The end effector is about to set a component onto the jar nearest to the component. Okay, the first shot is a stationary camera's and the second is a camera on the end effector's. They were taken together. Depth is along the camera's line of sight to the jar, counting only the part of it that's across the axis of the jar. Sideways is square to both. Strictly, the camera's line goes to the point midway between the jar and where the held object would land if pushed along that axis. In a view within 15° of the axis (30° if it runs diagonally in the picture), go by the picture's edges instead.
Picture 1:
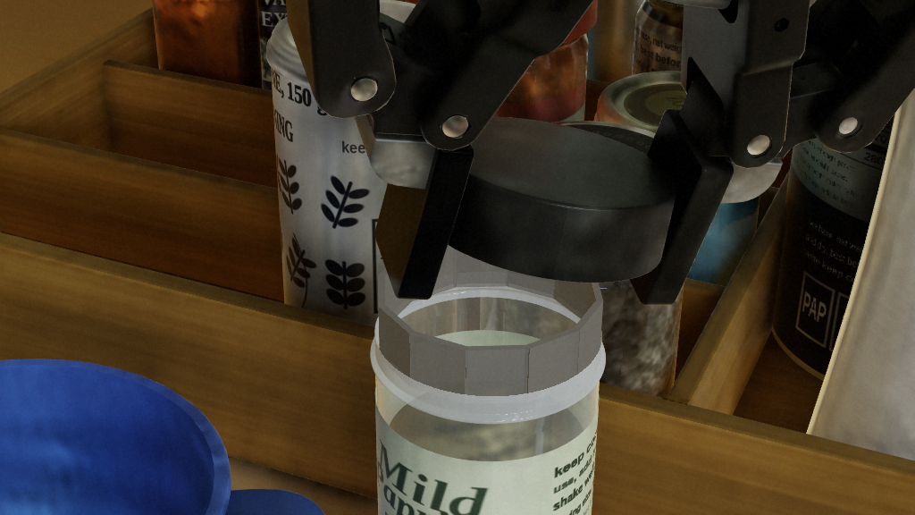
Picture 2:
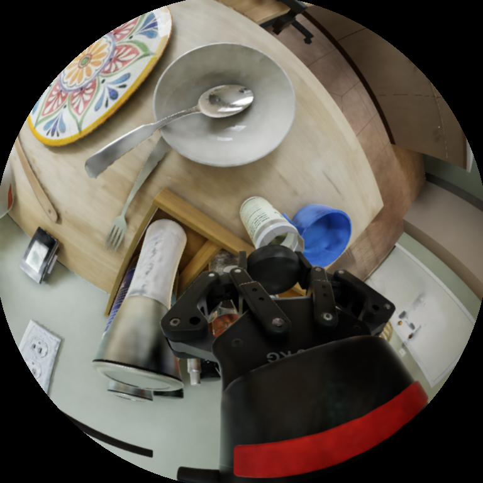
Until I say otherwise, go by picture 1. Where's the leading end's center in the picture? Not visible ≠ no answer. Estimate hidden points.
[539, 229]

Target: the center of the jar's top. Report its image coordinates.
[489, 287]

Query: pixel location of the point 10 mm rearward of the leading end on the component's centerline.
[548, 184]

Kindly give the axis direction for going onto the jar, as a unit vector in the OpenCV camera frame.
[-0.01, 0.86, 0.50]

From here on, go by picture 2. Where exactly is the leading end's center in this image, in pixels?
[271, 266]

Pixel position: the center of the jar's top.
[284, 252]

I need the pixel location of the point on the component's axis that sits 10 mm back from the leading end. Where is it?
[272, 273]

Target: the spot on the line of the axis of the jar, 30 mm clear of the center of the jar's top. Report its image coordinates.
[298, 272]

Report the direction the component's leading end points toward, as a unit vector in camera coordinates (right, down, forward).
[-0.01, -0.58, 0.82]

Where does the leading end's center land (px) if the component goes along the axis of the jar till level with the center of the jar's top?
[269, 262]

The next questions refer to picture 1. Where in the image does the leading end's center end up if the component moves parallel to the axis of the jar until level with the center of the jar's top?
[538, 252]

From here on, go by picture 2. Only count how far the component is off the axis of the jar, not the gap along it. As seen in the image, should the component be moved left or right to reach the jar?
Right

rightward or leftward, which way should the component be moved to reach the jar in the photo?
rightward

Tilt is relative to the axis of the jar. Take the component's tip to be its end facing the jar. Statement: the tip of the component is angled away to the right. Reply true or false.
true

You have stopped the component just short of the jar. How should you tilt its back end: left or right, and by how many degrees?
Right, 12°

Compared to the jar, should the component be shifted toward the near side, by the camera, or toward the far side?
Toward the near side, 1.3 mm.

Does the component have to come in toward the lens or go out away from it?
in
